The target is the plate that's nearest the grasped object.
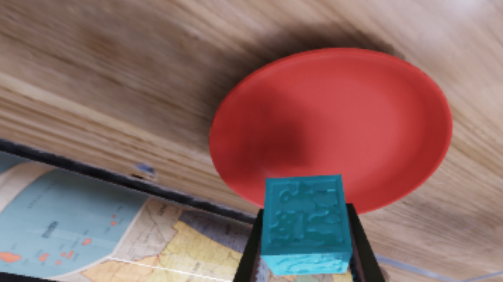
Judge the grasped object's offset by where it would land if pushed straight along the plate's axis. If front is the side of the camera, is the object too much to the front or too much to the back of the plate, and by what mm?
Too much to the back, 11.9 mm.
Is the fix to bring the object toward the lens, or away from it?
Toward the lens, 11.9 mm.
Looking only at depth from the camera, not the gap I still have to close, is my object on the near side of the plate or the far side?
It's on the far side.
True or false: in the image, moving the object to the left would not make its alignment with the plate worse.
False
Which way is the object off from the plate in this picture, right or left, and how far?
Left, 17.4 mm
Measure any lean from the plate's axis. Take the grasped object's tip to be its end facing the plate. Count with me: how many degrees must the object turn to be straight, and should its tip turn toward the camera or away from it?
5.3 degrees, away from the camera.
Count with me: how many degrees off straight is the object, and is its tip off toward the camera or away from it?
5.3 degrees, toward the camera.
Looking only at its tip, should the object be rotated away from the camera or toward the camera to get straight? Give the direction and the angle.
Away from the camera, 5.3°
